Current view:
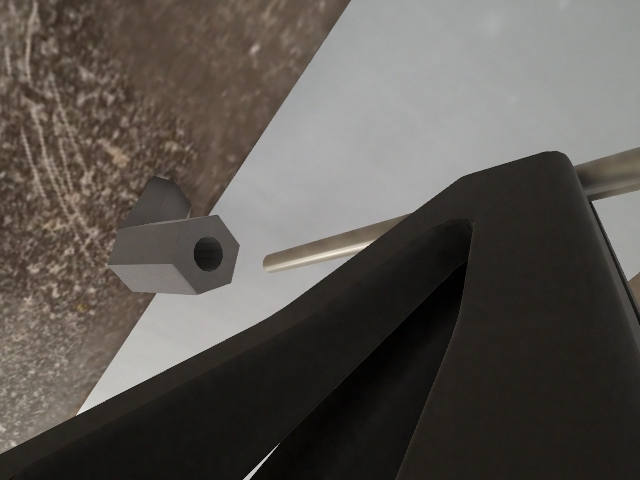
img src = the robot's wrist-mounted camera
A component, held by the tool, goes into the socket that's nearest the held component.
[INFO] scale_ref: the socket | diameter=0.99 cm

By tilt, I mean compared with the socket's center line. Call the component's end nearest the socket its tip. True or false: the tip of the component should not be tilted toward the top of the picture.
False
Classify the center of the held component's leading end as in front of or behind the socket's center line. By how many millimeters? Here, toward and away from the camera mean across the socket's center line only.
2.7 mm in front
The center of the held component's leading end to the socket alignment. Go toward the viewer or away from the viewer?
Away
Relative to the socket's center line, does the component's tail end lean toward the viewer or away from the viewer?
Toward
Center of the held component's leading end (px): (269, 264)
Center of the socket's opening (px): (208, 253)
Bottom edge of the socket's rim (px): (208, 271)
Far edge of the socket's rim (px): (223, 253)
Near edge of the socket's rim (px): (193, 254)
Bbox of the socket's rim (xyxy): [193, 236, 222, 271]
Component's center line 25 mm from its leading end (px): (340, 245)
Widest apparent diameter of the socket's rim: 35 px
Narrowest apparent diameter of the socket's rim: 29 px
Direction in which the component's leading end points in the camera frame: [-0.64, 0.18, 0.75]
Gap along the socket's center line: 26.6 mm
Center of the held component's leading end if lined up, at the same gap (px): (277, 251)
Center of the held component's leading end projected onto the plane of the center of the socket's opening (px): (200, 265)
